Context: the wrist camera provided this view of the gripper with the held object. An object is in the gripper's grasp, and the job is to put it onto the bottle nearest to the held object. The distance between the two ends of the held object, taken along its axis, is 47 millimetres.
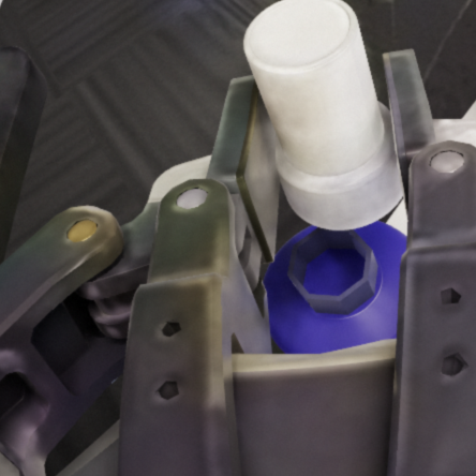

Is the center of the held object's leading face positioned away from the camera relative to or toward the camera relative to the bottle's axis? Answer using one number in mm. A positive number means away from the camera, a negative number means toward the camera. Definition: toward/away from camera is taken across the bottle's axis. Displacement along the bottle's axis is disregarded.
3.5
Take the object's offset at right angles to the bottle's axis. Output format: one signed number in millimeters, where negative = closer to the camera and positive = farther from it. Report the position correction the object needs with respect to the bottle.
-3.5
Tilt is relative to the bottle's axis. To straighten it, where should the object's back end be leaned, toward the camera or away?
It should be leaned toward the camera.
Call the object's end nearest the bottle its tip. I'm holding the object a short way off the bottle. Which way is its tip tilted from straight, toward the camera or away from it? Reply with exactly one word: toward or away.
toward
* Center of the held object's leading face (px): [346, 178]
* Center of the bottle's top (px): [329, 262]
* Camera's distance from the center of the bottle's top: 17.7 cm
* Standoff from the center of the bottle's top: 30.8 mm
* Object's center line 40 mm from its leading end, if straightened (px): [307, 68]
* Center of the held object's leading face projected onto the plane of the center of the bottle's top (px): [366, 234]
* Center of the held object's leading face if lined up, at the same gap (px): [302, 210]
